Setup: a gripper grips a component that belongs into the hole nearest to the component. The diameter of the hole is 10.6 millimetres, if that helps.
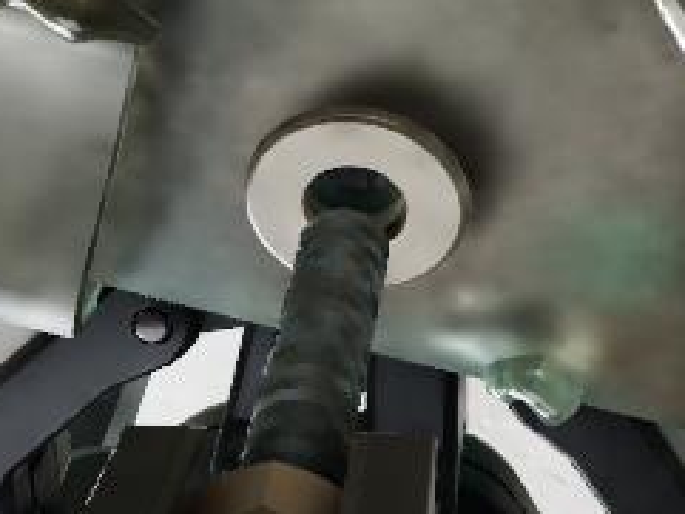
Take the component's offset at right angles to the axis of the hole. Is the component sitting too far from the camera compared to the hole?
No

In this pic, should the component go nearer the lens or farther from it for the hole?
Farther

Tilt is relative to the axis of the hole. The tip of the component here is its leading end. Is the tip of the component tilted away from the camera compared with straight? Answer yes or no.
yes

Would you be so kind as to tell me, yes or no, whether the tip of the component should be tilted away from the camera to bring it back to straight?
No
